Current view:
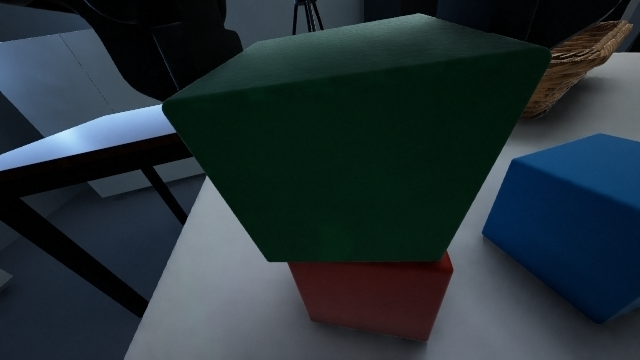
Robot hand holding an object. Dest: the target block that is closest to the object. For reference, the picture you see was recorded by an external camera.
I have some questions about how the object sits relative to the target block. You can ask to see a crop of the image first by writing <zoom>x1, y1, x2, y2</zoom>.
<zoom>180, 0, 540, 360</zoom>
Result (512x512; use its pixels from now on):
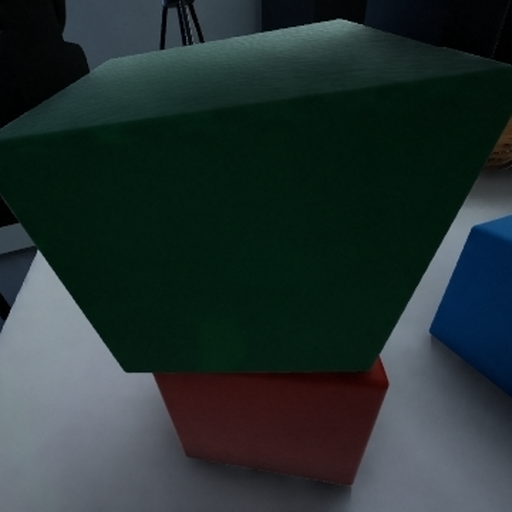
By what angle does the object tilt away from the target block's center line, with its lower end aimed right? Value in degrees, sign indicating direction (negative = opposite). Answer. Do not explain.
-1
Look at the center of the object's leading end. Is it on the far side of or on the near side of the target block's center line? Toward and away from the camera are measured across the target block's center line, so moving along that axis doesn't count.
near side
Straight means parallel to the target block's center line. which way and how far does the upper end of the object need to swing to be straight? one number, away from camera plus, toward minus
+9°
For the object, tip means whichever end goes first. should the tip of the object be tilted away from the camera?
no
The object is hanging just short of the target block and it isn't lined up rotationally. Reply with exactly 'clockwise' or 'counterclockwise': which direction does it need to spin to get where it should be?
clockwise
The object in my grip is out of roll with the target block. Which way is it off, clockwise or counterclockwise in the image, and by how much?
Counterclockwise, by 7°.
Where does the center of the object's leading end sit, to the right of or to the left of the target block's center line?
left
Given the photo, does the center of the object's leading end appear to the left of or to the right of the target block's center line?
left
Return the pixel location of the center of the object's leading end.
(236, 284)
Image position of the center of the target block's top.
(260, 292)
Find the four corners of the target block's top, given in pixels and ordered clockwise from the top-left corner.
(193, 245), (341, 242), (394, 386), (144, 363)
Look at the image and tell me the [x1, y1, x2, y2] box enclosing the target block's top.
[144, 242, 394, 386]
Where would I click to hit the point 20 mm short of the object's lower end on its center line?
(231, 223)
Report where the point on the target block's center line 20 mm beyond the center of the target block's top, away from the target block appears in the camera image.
(257, 228)
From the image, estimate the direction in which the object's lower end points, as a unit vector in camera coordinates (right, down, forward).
[0.15, 0.73, 0.67]
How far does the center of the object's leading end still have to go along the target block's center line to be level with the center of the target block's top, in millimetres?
4.6 mm
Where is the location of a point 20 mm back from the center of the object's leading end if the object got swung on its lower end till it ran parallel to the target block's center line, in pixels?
(229, 216)
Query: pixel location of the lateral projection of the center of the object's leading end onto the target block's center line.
(259, 279)
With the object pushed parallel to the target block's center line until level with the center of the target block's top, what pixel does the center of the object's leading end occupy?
(237, 297)
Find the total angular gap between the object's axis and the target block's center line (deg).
9
